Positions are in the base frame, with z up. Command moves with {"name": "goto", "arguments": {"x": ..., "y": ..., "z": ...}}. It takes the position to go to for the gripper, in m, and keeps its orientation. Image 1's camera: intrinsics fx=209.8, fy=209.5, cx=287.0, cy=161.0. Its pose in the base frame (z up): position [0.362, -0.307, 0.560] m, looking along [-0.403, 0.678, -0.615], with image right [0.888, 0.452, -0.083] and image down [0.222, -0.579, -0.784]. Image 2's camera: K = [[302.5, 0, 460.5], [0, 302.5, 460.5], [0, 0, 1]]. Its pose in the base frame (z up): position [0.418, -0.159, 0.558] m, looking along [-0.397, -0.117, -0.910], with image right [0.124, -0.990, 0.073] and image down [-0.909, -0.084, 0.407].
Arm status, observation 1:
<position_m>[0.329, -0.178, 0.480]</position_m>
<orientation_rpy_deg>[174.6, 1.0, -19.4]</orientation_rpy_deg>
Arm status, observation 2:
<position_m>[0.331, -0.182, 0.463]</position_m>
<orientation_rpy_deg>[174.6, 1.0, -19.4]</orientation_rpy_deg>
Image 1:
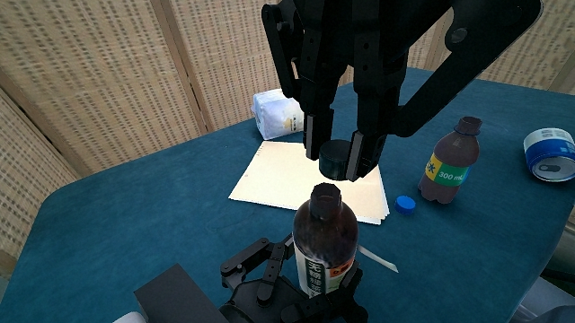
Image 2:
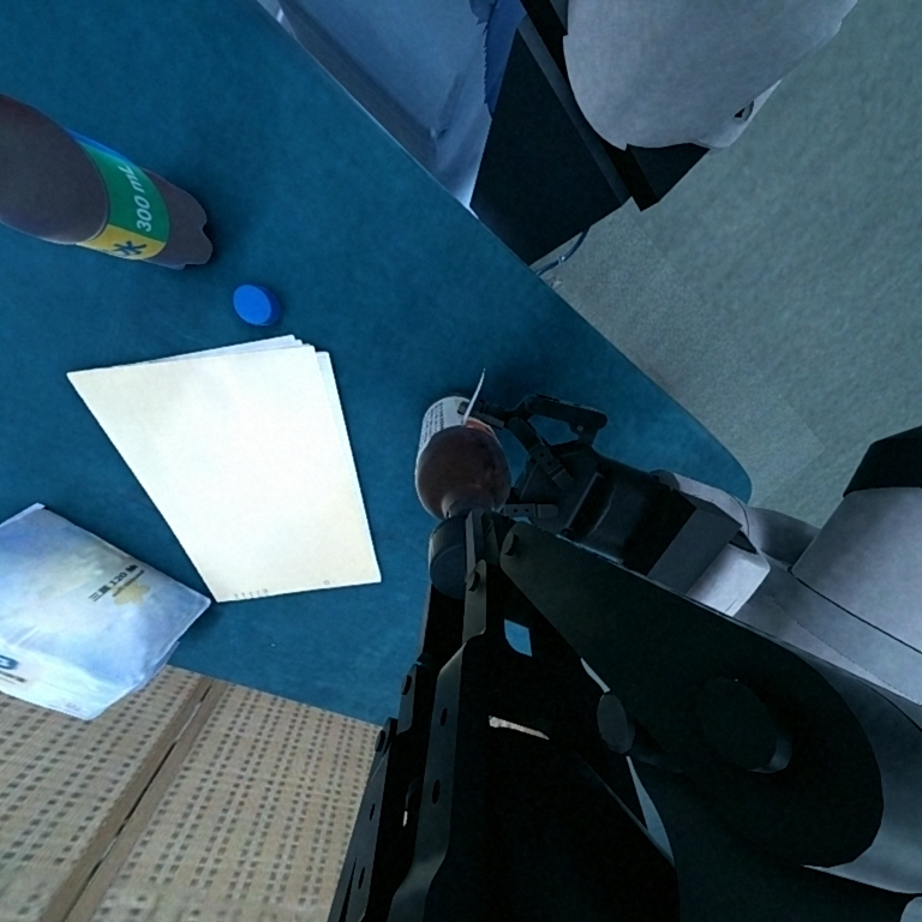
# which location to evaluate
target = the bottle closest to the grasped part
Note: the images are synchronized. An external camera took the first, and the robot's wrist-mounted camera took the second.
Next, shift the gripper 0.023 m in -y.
{"name": "goto", "arguments": {"x": 0.331, "y": -0.205, "z": 0.463}}
